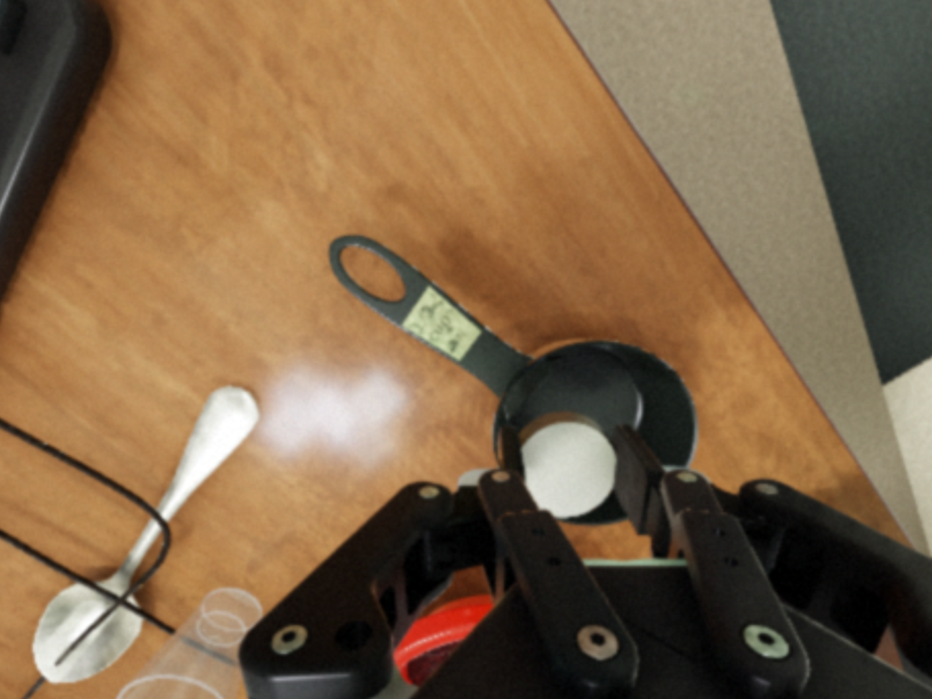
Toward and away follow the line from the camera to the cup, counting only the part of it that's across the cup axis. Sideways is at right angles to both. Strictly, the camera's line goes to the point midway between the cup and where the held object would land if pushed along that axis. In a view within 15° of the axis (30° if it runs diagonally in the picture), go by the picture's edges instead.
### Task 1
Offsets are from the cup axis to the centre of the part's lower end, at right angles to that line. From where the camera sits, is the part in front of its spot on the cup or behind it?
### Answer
in front
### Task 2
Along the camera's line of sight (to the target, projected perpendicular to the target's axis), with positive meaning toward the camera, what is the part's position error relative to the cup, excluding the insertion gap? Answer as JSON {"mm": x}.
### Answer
{"mm": 11}
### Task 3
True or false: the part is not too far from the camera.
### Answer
True
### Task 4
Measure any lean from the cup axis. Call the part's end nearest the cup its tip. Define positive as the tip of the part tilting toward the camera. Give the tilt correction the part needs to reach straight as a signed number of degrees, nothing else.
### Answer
7.4
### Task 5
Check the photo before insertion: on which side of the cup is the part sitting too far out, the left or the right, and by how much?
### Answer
The left, 16 mm
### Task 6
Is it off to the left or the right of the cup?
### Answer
left
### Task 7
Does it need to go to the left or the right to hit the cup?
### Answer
right
